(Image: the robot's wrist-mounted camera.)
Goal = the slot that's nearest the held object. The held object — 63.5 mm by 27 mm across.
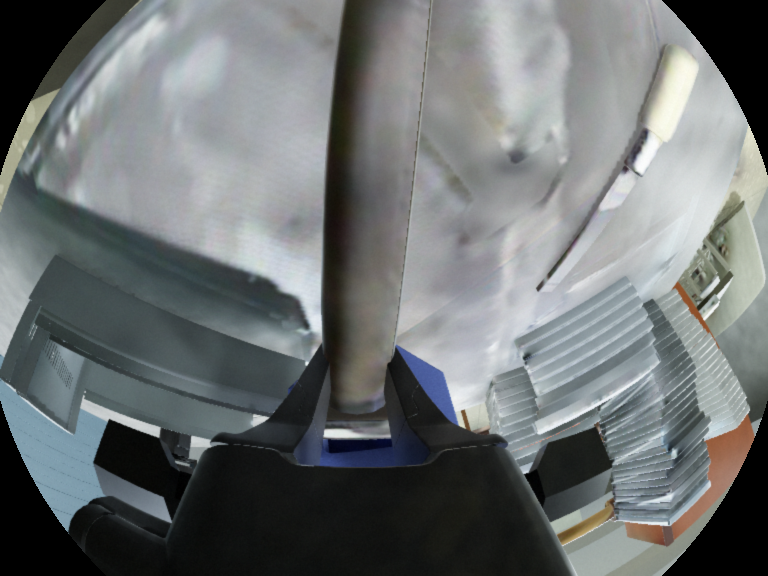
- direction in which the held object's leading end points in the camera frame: [-0.07, 0.83, 0.55]
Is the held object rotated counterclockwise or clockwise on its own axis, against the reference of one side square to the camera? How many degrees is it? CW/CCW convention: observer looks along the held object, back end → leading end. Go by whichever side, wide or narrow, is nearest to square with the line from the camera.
counterclockwise, 5°
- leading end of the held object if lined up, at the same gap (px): [374, 424]
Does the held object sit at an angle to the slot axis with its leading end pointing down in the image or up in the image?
down
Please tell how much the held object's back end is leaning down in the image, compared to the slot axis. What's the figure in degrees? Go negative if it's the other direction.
-13
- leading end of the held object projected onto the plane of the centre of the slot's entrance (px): [365, 425]
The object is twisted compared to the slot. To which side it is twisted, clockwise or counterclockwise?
Clockwise
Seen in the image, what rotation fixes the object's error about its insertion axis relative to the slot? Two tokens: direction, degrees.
anticlockwise 6
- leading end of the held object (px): [365, 422]
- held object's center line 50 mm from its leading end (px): [368, 374]
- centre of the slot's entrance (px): [374, 426]
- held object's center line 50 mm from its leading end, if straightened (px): [366, 395]
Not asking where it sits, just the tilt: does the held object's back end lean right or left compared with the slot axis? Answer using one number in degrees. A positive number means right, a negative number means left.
0
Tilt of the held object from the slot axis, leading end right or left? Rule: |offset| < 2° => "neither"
neither
